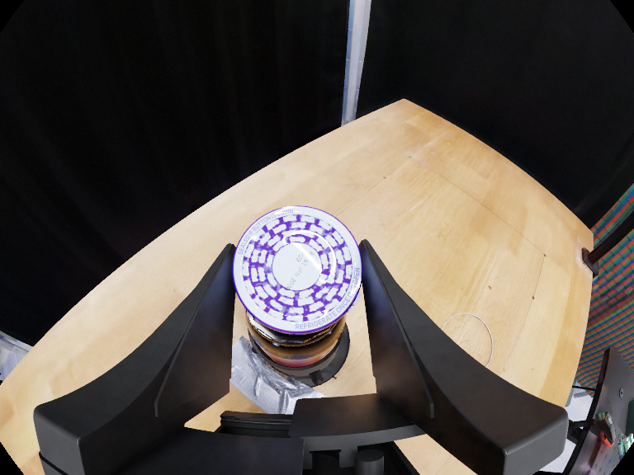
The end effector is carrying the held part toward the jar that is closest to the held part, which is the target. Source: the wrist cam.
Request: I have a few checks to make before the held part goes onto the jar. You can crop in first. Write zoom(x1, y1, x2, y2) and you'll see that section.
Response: zoom(210, 160, 430, 380)
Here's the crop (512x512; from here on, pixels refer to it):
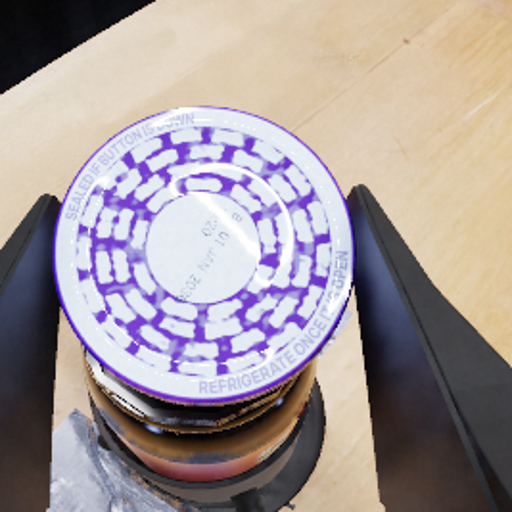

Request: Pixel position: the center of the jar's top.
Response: (193, 303)

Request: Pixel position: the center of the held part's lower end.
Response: (204, 253)

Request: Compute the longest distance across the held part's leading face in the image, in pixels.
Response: 296 px

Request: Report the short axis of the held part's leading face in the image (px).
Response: 288 px

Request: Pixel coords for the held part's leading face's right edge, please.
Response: (351, 237)

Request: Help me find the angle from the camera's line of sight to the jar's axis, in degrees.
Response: 23 degrees

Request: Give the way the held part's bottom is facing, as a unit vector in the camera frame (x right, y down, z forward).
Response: [-0.04, 0.32, 0.95]

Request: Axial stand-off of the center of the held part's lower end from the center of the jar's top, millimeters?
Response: 20.2 mm

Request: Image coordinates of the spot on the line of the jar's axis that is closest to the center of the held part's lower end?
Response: (188, 267)

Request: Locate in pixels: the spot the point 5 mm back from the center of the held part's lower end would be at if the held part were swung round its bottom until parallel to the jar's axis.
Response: (203, 243)

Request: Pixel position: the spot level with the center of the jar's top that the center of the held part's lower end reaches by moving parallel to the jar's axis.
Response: (206, 290)

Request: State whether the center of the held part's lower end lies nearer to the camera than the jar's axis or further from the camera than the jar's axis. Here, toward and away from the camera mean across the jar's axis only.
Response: Further

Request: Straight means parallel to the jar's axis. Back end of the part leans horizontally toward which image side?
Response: Left

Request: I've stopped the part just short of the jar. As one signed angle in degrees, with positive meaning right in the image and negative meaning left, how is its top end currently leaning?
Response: -2°

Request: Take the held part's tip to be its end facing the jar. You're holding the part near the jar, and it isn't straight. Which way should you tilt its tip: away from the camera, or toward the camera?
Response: toward

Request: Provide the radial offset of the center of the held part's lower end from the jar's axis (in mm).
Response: 4.8 mm
